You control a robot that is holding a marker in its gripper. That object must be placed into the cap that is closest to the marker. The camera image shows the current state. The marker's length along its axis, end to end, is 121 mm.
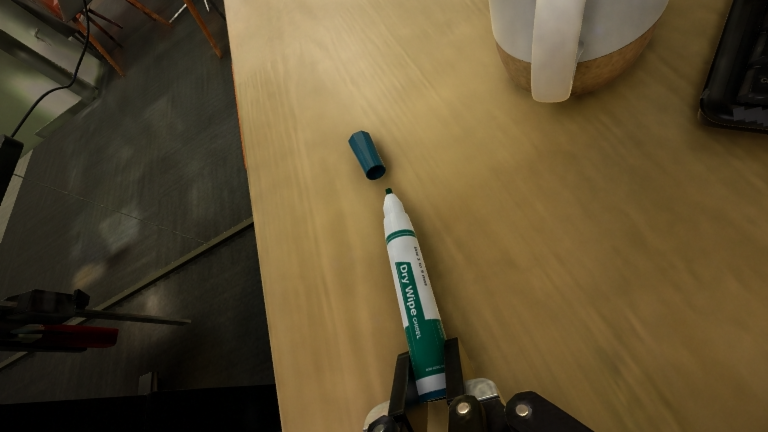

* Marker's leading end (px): (388, 188)
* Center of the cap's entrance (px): (375, 172)
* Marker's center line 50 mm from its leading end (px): (405, 257)
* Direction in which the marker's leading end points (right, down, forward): [-0.19, -0.81, 0.55]

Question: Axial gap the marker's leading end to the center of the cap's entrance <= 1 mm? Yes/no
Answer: No
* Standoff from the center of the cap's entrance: 1.82 cm
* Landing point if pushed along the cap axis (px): (378, 168)
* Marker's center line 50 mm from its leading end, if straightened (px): (421, 252)

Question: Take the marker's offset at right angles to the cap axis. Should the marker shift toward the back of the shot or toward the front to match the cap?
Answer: Toward the back

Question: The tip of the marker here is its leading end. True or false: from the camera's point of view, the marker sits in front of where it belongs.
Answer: True

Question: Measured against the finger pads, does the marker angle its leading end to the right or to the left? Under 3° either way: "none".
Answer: none

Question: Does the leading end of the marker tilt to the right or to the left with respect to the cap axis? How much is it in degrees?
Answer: Right, 10°

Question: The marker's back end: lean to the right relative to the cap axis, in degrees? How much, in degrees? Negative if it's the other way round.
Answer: -10
